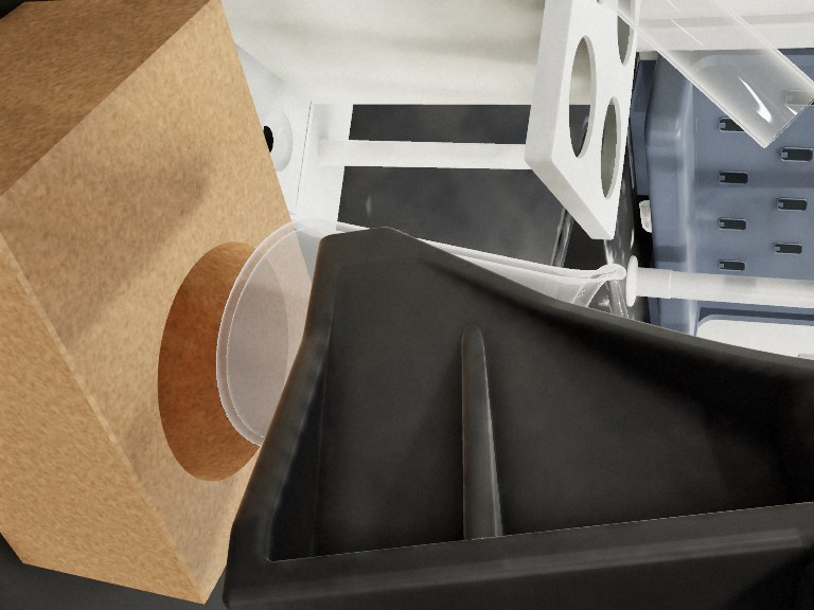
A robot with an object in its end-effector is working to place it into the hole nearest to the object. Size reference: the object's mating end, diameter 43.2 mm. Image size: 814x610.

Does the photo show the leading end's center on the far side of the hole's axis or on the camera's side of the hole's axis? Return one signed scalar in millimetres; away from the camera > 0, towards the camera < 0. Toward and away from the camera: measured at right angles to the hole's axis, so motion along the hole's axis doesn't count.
+5.0

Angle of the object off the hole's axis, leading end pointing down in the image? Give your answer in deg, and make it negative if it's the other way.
-8

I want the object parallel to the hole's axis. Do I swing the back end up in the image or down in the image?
up

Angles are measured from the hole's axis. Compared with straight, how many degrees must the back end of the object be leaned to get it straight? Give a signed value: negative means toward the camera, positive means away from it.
+4°

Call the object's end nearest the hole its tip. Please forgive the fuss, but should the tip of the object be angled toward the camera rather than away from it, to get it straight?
Yes
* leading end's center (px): x=281, y=328
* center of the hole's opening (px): x=230, y=361
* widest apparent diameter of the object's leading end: 222 px
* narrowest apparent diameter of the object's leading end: 121 px
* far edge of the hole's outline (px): x=287, y=365
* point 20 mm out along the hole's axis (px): x=328, y=372
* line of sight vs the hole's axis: 59°
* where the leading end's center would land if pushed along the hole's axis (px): x=248, y=325
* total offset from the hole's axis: 8.6 mm
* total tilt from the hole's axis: 9°
